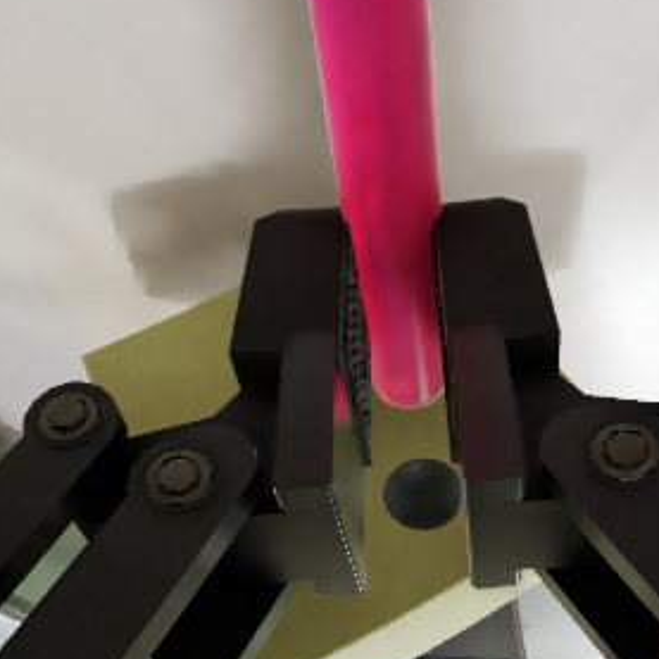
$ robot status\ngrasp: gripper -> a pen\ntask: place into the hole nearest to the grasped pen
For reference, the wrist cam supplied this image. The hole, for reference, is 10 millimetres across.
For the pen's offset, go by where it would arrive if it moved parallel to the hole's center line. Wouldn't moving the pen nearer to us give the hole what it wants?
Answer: Yes

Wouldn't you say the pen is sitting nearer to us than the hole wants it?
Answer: No

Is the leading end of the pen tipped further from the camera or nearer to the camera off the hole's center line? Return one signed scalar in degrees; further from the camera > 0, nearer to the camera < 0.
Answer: -5
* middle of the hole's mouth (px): [424, 493]
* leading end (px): [411, 385]
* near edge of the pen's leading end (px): [415, 415]
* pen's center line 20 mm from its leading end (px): [398, 272]
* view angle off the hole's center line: 21 degrees
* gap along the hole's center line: 25 mm
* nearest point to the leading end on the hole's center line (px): [413, 415]
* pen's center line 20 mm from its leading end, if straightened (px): [399, 287]
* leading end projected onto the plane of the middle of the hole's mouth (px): [422, 468]
